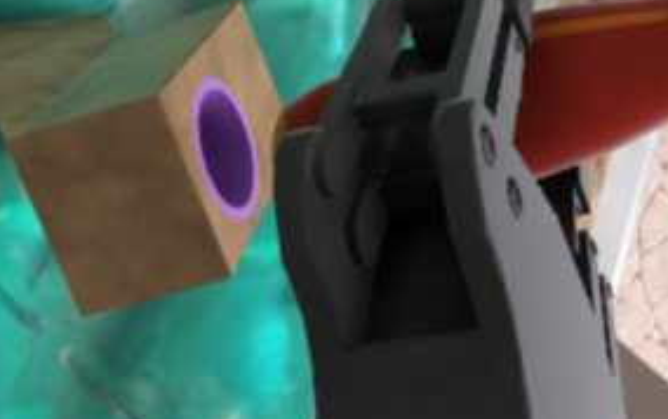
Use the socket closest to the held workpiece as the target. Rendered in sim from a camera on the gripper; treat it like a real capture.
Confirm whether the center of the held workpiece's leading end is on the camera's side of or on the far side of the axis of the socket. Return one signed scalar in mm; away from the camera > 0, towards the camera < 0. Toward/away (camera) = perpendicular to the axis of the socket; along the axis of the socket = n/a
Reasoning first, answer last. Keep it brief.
Leading end at (280,164), socket at (227,147)
Gap along the axis ≈ 22.8 mm
Pushed straight in, it lands at (169,195)
Its miss has a component of 66.7 px towards the camera
Scale that way ≈ 2.13 px/mm
Offset = 66.7 / 2.13 = 31.3 mm
=> -31.3
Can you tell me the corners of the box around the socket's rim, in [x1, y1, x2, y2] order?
[198, 88, 253, 208]
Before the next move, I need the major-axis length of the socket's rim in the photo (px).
123
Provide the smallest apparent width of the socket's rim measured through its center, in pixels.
49
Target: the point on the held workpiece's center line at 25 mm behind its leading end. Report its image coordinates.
(409,127)
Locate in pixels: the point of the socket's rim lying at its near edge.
(202,153)
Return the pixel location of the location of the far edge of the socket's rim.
(249,141)
